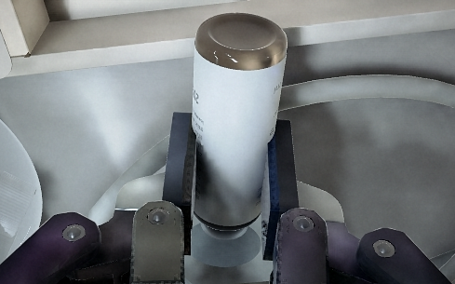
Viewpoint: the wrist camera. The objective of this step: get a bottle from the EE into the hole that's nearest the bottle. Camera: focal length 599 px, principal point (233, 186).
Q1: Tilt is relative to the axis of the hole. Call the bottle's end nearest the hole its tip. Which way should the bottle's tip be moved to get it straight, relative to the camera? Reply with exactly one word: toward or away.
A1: toward
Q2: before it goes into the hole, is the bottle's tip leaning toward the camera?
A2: no
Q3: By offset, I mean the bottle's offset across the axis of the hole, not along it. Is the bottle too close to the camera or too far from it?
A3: Too far
